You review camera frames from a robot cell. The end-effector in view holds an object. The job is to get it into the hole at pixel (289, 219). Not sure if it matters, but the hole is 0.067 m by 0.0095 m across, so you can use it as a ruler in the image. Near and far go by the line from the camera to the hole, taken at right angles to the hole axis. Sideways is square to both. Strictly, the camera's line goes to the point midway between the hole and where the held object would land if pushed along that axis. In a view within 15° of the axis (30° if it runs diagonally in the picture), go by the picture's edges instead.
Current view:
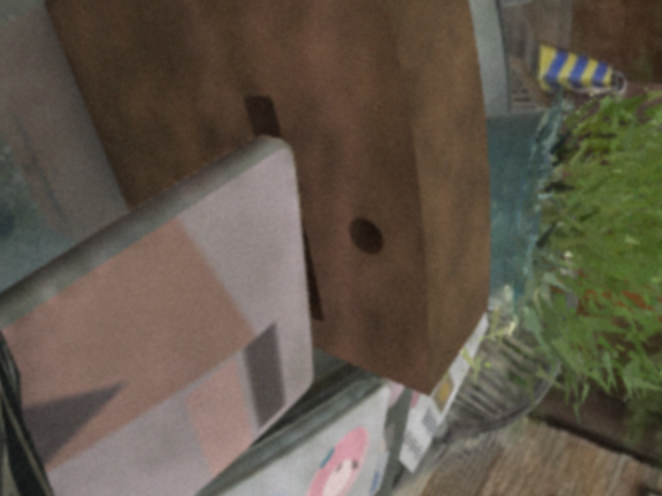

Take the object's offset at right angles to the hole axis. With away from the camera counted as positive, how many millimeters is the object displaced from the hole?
-18.8 mm
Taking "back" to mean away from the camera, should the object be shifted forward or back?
back
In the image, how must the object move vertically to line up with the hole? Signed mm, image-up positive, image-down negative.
+11.4 mm
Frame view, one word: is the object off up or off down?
down
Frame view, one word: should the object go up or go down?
up
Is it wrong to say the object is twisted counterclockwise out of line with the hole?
Yes
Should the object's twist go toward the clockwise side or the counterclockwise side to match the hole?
counterclockwise
